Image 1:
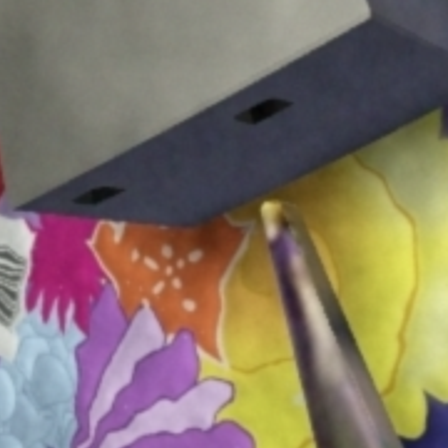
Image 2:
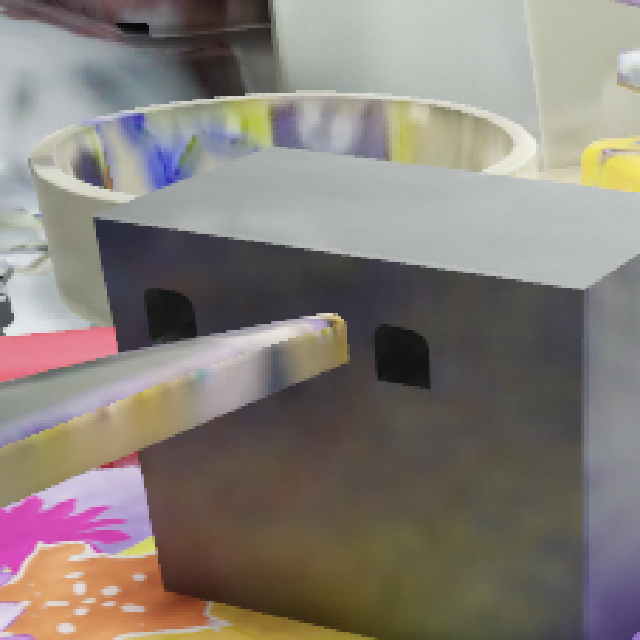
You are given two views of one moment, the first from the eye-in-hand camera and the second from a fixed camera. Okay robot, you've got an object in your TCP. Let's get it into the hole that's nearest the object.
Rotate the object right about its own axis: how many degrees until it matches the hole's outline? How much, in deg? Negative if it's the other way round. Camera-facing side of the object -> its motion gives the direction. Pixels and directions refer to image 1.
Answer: 2
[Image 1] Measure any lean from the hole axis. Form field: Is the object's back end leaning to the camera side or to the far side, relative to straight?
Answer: The back end leans 11° to the camera side.
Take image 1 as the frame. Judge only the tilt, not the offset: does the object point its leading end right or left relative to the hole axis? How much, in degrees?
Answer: Left, 1°
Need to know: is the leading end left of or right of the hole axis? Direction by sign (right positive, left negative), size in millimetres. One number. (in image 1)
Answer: -2
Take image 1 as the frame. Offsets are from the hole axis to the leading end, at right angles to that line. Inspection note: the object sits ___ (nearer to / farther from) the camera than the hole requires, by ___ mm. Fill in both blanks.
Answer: Nearer to, 5 mm
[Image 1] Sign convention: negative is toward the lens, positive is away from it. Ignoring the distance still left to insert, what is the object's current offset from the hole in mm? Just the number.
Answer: -5
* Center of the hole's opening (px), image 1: x=262, y=111
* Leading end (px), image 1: x=274, y=201
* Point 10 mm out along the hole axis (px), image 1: x=290, y=198
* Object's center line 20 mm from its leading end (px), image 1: x=341, y=393
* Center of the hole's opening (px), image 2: x=401, y=356
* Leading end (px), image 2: x=337, y=335
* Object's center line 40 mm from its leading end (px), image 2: x=44, y=427
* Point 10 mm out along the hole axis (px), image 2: x=342, y=392
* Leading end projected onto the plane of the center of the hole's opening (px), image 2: x=405, y=297
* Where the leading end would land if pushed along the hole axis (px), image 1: x=242, y=100
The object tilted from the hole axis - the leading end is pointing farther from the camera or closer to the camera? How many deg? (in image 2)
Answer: Farther, 10°
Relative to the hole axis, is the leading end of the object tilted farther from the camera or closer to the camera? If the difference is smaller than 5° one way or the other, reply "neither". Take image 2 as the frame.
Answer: Farther
